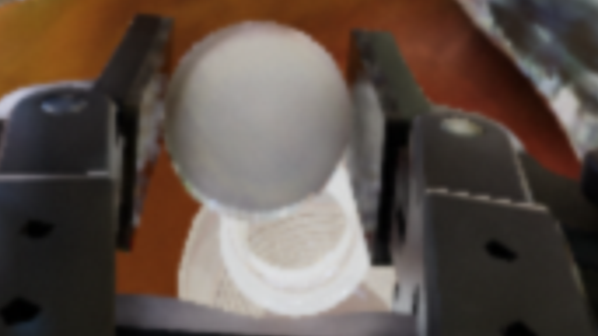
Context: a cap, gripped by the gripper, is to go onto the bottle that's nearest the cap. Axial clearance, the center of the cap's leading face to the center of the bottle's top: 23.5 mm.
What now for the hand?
Tilt the cap's upper end 4° left and 15° away from the camera, pivoting on its leading end. Move the cap 2.9 mm right and 6.7 mm toward the camera. Then guide it straight on.
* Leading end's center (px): (256, 128)
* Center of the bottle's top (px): (291, 206)
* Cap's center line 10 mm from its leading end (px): (257, 116)
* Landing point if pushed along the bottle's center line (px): (269, 177)
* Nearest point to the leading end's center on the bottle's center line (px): (281, 160)
